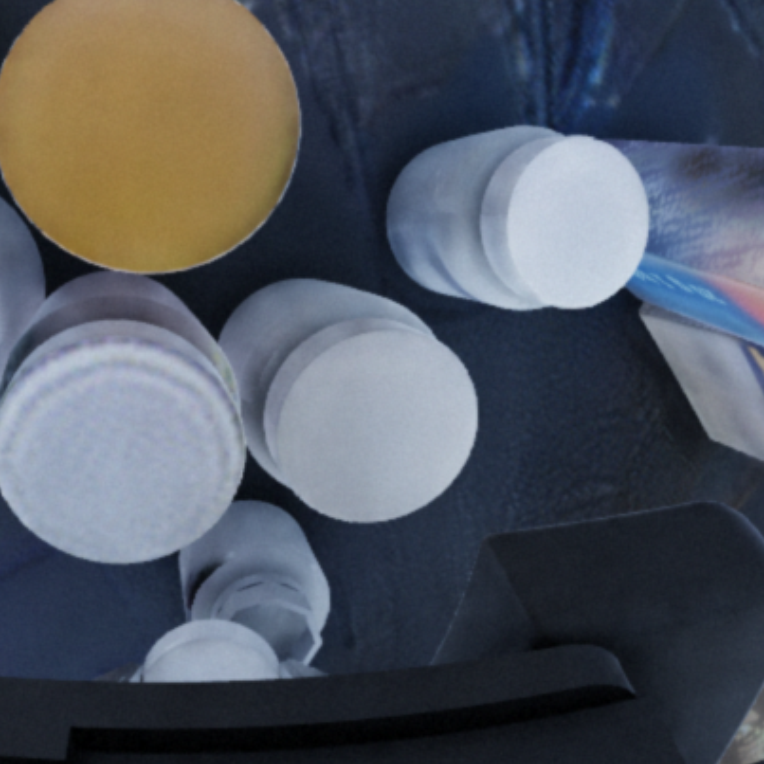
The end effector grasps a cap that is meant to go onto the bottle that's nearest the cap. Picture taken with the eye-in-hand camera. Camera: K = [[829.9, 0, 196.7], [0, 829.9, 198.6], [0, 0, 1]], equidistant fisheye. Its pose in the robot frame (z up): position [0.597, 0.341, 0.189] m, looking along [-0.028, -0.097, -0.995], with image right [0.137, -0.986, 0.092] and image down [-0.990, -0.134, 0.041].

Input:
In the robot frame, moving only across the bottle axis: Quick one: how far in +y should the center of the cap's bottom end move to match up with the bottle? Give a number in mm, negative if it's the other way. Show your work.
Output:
Move right ≈ 13.0 mm, along [0.35, -0.94, 0.00]
Move away from the camera ≈ 0.3 mm, along [-0.94, -0.35, 0.00]
y: 13.0 × -0.94 + 0.3 × -0.35 = -12.3 mm
So: -12.3

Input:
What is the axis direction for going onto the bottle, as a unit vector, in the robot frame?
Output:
[0.00, 0.00, -1.00]

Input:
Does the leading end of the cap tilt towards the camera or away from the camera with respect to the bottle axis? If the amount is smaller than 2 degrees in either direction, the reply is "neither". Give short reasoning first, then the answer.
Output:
Leading end at (211, 679)
10 mm back along its center line: (211, 700)
If it were straight, that would be at (217, 709)
The difference has a component of 9.2 px towards the camera
At about 4.1 px/mm, that's 9.2 / 4.1 = 2.2 mm
Its tail end leans asin(2.2 / 10) = 13° that way, so its leading end points away from the camera
So: Away

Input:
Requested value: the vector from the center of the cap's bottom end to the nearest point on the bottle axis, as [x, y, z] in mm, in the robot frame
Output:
[4.2, -12.3, 0.0]

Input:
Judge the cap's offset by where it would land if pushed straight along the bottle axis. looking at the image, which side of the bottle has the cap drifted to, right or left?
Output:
left

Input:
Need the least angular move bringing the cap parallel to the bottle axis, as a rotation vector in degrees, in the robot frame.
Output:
[8, -11, 0]
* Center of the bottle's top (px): (270, 643)
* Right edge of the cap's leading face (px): (280, 664)
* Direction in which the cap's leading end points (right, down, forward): [0.01, 0.17, 0.99]
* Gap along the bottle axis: 8.2 mm
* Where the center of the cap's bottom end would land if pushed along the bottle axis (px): (207, 657)
